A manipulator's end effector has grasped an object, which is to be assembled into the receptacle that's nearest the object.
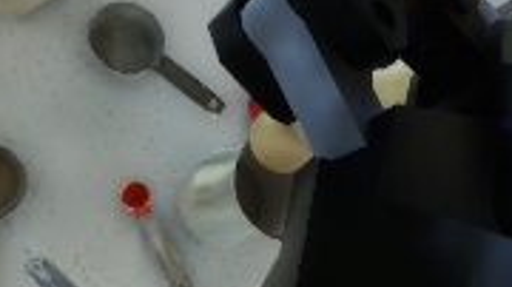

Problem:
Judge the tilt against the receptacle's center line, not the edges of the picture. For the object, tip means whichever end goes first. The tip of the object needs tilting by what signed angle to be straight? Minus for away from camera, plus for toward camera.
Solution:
+5°

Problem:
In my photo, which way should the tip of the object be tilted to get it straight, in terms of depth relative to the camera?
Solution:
Toward the camera

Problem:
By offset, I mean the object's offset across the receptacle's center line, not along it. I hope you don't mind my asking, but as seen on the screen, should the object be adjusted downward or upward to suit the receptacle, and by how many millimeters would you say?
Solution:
Downward, 28 mm

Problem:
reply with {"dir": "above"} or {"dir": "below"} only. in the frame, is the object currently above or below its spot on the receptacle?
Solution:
{"dir": "above"}

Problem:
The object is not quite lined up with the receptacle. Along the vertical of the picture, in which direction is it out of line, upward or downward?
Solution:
Upward
